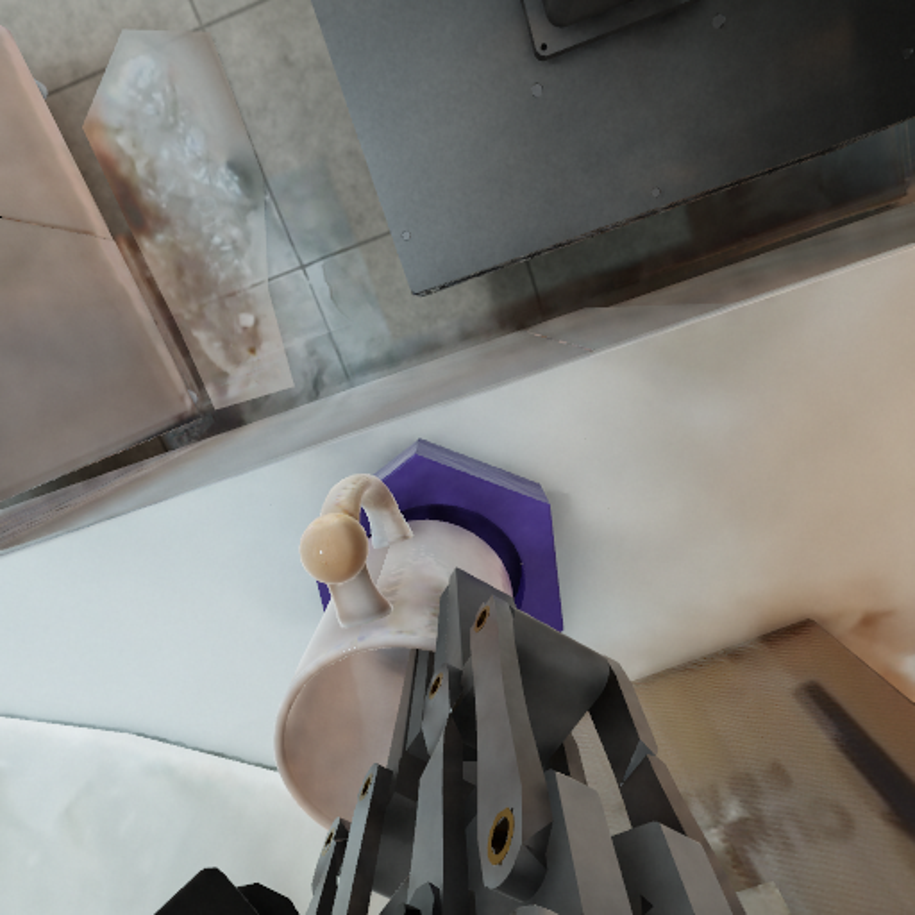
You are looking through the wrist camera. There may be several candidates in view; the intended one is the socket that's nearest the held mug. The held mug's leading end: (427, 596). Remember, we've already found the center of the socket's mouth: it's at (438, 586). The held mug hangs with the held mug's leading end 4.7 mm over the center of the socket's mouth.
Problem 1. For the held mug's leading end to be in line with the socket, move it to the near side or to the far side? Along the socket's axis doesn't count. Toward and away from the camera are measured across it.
near side

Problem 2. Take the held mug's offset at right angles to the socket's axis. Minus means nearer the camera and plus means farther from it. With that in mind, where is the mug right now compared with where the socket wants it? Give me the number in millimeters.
+3 mm
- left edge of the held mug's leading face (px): (344, 588)
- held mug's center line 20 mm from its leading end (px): (423, 618)
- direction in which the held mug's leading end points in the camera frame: [0.02, -0.26, 0.97]

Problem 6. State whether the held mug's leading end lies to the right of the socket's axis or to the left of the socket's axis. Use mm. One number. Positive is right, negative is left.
-5

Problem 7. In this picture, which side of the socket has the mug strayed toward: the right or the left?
It has strayed toward the left.
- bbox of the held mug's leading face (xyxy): [344, 518, 509, 667]
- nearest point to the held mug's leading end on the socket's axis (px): (437, 590)
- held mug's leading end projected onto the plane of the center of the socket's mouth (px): (427, 591)
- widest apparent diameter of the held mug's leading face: 166 px
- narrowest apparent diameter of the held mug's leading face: 148 px
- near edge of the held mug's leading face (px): (433, 518)
